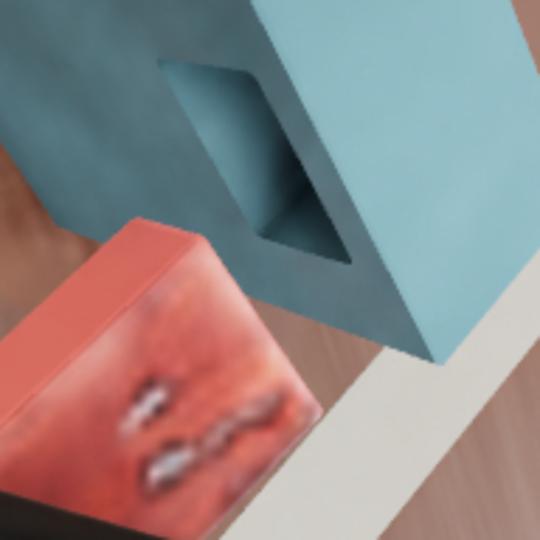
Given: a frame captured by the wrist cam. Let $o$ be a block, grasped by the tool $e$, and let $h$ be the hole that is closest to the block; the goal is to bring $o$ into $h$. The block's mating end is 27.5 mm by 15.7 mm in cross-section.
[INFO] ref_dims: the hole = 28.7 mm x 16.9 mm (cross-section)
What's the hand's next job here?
Swing the block's rear end 3° right and 3° to the near side, pivoting on its leading end. Roll it 8° clockwise, as seen from its rear end. Move the block 9.6 mm left and 4.7 mm to the near side. Then guide it straight in.
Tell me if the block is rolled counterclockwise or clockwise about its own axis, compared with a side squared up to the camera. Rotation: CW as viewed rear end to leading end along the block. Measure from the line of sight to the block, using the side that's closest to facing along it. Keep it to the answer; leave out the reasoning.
Clockwise
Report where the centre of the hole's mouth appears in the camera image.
[254, 162]
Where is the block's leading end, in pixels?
[232, 311]
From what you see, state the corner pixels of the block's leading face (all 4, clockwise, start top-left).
[135, 210], [207, 230], [332, 413], [254, 379]
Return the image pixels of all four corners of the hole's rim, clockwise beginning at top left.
[152, 56], [253, 72], [356, 267], [256, 236]
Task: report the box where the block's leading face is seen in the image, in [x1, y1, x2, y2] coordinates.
[135, 210, 332, 413]
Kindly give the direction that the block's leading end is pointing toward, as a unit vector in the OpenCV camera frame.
[0.71, -0.65, 0.27]
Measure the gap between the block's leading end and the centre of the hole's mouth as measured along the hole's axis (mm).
13.2
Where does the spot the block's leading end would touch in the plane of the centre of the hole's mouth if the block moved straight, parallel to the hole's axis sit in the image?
[305, 232]
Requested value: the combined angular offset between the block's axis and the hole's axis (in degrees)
4
